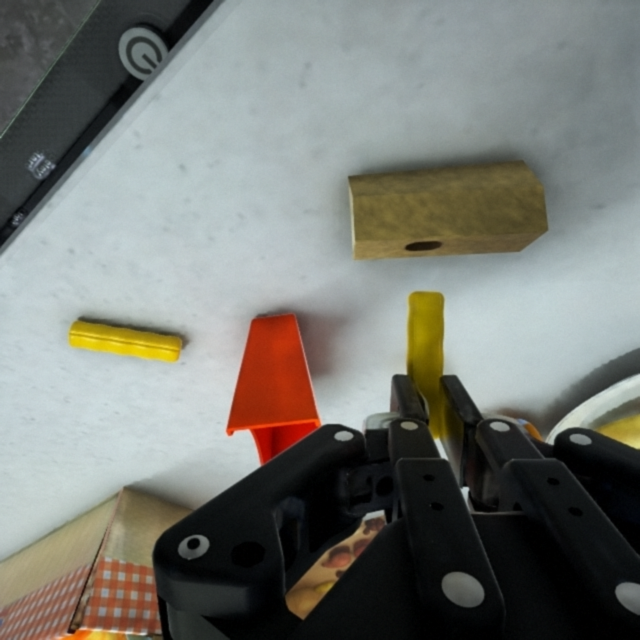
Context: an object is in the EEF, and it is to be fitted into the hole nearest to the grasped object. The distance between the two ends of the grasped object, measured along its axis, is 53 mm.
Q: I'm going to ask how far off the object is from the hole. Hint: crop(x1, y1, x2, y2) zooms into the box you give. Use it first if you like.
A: crop(260, 190, 540, 470)
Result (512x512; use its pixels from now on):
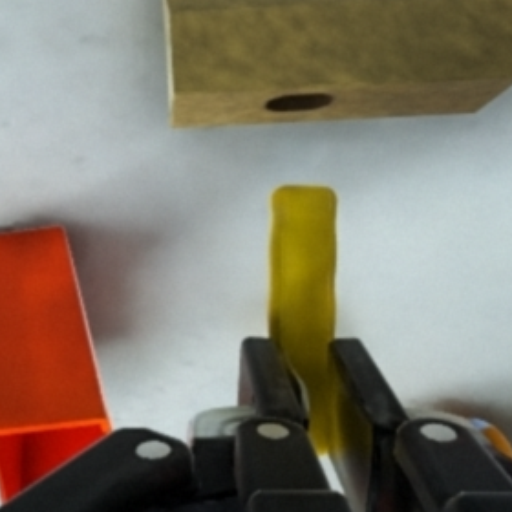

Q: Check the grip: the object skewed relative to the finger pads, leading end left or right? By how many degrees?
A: 0°

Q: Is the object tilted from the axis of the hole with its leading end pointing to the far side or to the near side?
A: near side

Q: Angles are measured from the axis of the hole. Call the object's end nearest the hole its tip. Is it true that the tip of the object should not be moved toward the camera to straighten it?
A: Yes

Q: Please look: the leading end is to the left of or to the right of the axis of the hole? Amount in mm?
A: left, 0.4 mm

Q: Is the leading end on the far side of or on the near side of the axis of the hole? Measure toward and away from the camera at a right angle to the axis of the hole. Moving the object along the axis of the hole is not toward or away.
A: near side

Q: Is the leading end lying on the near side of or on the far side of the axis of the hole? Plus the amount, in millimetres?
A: near side, 8.4 mm
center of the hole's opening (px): [298, 102]
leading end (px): [302, 185]
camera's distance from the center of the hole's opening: 18.5 cm
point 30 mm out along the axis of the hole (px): [309, 242]
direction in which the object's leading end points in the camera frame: [0.02, -1.00, 0.02]
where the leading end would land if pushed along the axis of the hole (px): [295, 91]
